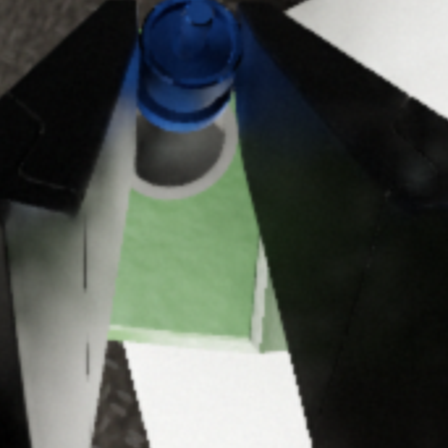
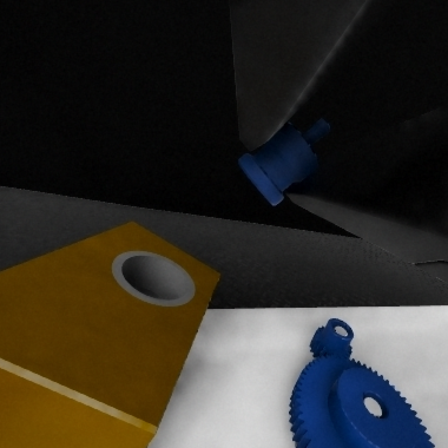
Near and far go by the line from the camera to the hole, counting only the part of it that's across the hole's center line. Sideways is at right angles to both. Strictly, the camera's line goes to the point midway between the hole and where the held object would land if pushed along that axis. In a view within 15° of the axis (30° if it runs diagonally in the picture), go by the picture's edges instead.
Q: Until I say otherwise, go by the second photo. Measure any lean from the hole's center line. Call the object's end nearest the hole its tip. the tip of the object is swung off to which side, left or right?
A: left

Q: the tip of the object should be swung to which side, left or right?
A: right

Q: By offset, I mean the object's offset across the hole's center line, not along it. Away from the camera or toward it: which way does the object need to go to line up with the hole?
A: away

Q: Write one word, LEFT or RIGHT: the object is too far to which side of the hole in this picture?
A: RIGHT

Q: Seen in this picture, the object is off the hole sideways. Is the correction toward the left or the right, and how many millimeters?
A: Toward the left, 9.1 mm

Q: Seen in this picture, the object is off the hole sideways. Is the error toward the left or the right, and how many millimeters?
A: Toward the right, 9.1 mm
